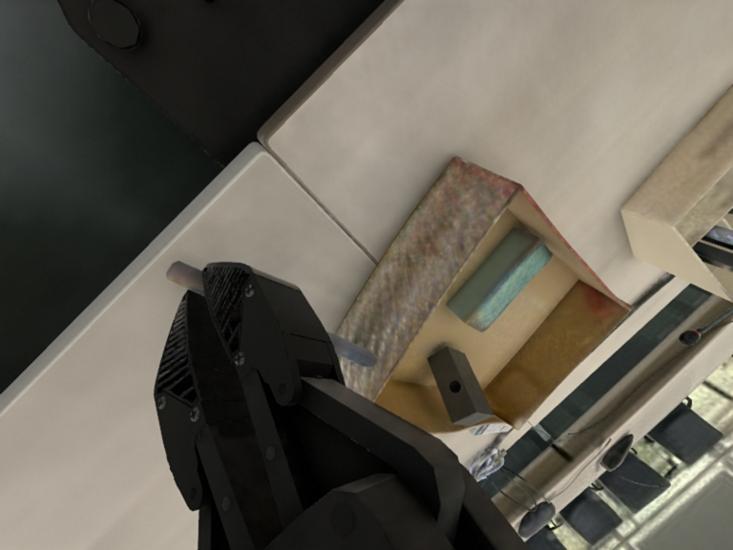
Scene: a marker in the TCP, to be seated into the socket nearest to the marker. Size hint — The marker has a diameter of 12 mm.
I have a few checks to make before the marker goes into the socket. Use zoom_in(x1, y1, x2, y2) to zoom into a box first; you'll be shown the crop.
zoom_in(320, 240, 520, 440)
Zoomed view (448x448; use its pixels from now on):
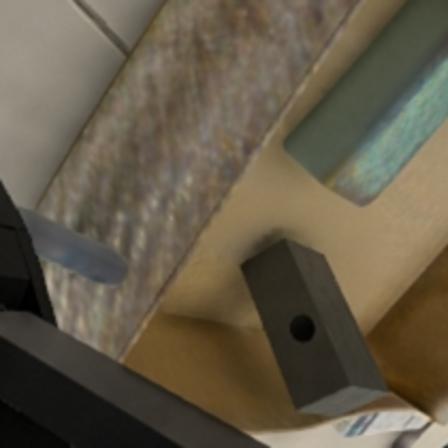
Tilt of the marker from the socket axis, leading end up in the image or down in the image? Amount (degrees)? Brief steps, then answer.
Leading end at [118, 272]
30 mm back along its center line: [53, 242]
If it were straight, that would be at [54, 254]
The difference has a component of 11.2 px up in the image
At about 3.35 px/mm, that's 11.2 / 3.35 = 3.3 mm
Its rear end leans asin(3.3 / 30) = 6° that way, so its leading end points down in the image
=> Down, 6°
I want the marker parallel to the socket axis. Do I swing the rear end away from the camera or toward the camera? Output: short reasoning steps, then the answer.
If it were straight, the marker would be seen about 42° from end-on
It's seen about 46° from end-on
Its rear end leans 46 - 42 = 4° away from the camera, so its leading end points toward the camera
=> Toward
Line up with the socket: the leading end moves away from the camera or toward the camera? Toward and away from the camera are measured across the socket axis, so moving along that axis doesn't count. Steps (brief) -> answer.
Leading end at [118, 272], socket at [302, 328]
Gap along the axis ≈ 142.1 mm
Pushed straight in, it lands at [317, 328]
Its miss has a component of 14.3 px toward the camera
Scale that way ≈ 2.01 px/mm
Offset = 14.3 / 2.01 = 7.1 mm
=> Away
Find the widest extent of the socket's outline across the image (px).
29 px
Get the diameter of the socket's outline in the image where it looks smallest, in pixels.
25 px
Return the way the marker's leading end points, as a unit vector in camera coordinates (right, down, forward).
[0.68, 0.46, 0.57]
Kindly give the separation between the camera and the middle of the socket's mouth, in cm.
36.3 cm
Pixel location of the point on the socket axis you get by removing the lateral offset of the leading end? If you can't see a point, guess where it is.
[102, 273]
